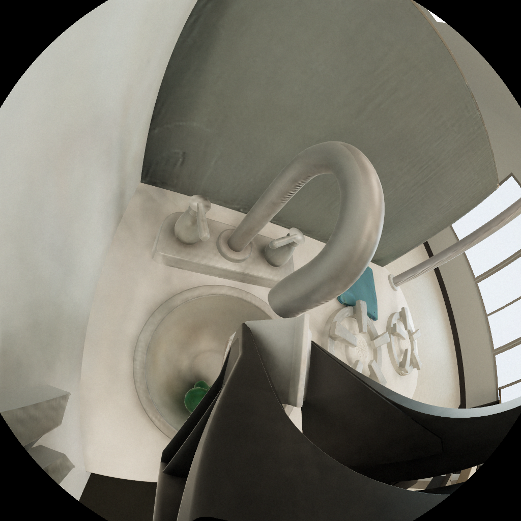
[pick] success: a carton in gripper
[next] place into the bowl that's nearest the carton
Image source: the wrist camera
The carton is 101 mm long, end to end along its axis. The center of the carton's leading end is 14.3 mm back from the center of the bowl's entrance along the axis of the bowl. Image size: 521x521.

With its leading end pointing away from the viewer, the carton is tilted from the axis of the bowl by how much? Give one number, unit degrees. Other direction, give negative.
13
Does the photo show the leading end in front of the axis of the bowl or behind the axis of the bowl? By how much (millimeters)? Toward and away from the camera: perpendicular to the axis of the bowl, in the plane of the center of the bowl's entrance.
Behind, 9.0 mm
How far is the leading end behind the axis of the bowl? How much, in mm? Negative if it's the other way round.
9.0
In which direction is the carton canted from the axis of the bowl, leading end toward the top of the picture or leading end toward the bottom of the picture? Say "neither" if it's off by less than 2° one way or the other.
neither
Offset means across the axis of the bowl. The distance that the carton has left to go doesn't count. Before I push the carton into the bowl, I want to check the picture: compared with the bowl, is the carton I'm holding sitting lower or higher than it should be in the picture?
higher
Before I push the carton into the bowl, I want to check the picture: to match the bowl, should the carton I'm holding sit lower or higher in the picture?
lower
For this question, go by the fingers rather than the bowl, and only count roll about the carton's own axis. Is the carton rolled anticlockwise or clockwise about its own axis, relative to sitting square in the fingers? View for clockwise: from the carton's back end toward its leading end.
Anticlockwise
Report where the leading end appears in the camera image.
(245, 365)
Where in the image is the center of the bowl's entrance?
(228, 370)
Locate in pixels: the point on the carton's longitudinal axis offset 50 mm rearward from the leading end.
(263, 364)
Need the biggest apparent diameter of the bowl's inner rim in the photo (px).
152 px
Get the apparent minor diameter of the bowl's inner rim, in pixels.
146 px
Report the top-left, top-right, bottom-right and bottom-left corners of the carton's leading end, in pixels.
(226, 339), (269, 347), (264, 389), (218, 383)
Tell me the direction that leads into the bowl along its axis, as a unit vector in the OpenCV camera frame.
[-0.49, 0.45, 0.75]
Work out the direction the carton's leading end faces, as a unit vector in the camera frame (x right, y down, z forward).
[-0.29, 0.48, 0.83]
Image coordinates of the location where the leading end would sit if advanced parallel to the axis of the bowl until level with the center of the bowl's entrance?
(238, 365)
